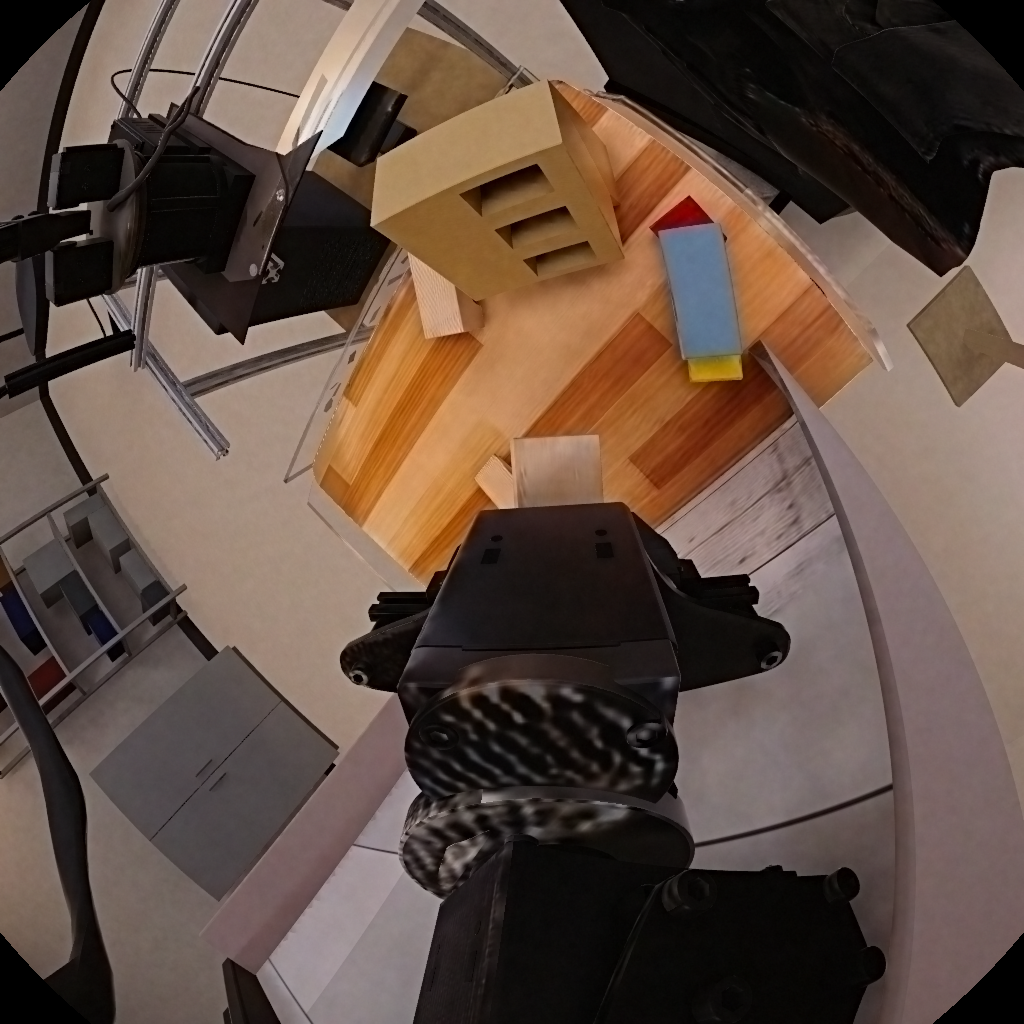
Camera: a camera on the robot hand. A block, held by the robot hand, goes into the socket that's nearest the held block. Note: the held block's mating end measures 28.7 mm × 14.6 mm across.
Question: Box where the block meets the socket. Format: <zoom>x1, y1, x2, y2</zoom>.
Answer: <zoom>310, 200, 740, 630</zoom>
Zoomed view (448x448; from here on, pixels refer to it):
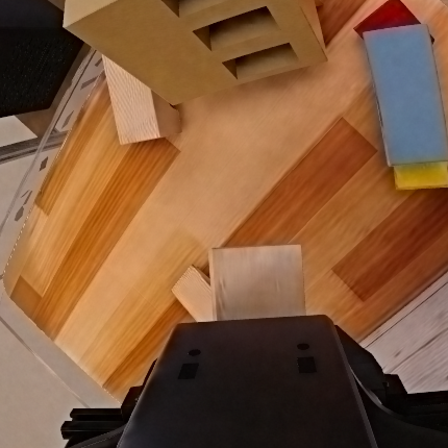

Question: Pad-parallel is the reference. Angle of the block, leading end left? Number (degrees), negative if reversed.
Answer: 0.3

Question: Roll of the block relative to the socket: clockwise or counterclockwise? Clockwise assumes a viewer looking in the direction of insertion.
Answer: Clockwise

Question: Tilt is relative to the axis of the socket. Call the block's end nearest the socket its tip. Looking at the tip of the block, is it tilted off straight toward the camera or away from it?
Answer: Toward

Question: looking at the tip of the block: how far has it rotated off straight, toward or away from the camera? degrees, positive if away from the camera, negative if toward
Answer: -7.3°

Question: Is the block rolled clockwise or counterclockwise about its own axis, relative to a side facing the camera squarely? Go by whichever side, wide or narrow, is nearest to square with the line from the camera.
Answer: Clockwise

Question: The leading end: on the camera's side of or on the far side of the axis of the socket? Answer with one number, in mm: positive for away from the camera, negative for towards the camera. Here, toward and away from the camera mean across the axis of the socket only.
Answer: -2.7

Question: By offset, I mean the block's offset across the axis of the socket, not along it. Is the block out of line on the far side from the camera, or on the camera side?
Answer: On the camera side, 2.7 mm.

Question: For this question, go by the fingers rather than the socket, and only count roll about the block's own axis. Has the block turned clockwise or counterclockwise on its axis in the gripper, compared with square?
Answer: Clockwise
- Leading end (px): (253, 246)
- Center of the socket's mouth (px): (237, 29)
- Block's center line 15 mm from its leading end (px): (256, 292)
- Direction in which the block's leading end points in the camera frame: [-0.07, -0.99, -0.07]
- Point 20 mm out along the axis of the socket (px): (242, 69)
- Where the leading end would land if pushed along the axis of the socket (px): (228, 26)
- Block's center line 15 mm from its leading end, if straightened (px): (257, 292)
